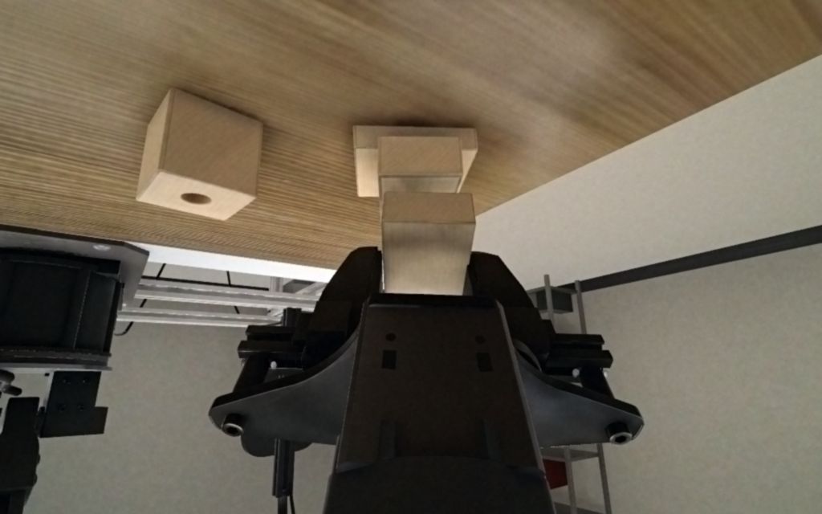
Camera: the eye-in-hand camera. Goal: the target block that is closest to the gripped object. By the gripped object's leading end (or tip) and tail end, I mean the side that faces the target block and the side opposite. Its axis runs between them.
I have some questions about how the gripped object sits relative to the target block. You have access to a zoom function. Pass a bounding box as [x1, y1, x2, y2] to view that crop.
[330, 110, 550, 330]
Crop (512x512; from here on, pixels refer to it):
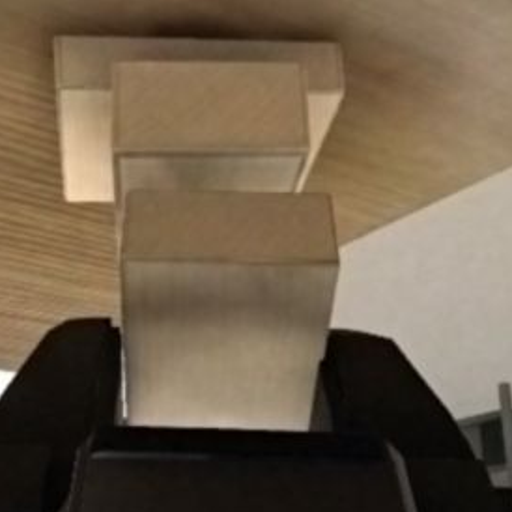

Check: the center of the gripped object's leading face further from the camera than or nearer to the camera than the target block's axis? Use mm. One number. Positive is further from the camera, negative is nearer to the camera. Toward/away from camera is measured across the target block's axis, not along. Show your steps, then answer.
Leading end at (219, 336), target block at (200, 234)
Gap along the axis ≈ 20.0 mm
Pushed straight on, it lands at (215, 222)
Its miss has a component of 12.1 px nearer to the camera
Scale that way ≈ 2.29 px/mm
Offset = 12.1 / 2.29 = 5.3 mm
So: -5.3

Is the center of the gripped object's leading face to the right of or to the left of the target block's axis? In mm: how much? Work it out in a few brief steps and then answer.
Leading end at (219, 336), target block at (200, 234)
Gap along the axis ≈ 20.0 mm
Pushed straight on, it lands at (215, 222)
Its miss has a component of 15.3 px to the right
Scale that way ≈ 5.85 px/mm
Offset = 15.3 / 5.85 = 2.6 mm
So: 2.6 mm right

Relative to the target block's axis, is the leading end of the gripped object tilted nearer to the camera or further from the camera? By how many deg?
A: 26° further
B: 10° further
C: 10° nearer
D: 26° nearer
A

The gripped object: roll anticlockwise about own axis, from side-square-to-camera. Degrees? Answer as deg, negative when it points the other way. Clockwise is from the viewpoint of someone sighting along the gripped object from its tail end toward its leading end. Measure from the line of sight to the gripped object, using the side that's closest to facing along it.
-3
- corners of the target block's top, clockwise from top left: (109, 153), (313, 152), (265, 292), (119, 293)
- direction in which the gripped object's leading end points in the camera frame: [0.01, -0.73, 0.68]
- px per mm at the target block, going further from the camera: 2.2
